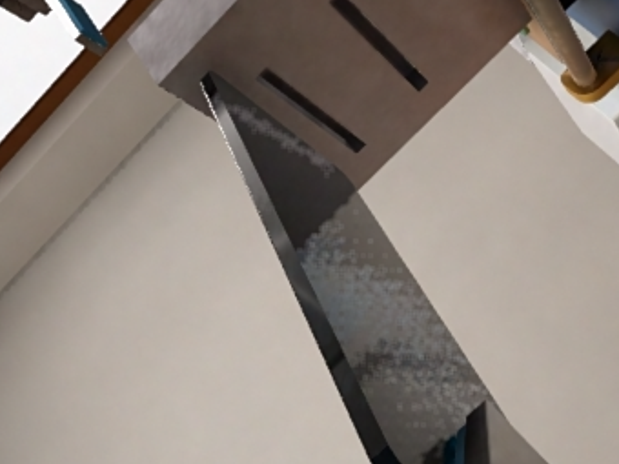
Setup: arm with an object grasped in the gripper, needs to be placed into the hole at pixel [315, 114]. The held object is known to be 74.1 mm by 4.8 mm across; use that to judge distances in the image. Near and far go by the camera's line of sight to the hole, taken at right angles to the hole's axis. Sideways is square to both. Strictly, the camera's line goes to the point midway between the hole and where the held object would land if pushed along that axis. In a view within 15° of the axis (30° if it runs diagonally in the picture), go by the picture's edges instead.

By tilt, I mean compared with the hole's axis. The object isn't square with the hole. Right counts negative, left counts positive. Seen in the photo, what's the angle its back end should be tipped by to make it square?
-4°

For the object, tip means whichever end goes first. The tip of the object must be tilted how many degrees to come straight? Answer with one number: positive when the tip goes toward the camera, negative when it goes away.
+17°

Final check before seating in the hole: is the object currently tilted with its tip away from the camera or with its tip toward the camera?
It is tilted with its tip 17° away from the camera.

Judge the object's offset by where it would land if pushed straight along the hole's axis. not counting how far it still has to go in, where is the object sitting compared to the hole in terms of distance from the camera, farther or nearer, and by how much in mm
nearer, 23.3 mm

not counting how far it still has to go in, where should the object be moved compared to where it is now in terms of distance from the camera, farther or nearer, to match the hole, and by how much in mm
farther, 23.3 mm

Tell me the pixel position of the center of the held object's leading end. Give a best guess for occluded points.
[276, 128]

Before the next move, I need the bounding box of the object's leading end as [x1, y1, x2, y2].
[201, 68, 342, 180]

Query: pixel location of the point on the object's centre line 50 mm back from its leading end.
[320, 206]

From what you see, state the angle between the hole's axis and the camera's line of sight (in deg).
50°

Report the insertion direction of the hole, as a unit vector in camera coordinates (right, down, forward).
[-0.49, -0.63, 0.60]

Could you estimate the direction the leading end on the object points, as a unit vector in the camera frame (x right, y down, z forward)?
[-0.31, -0.51, 0.80]

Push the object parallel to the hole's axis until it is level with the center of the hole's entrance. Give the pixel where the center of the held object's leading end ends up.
[260, 107]
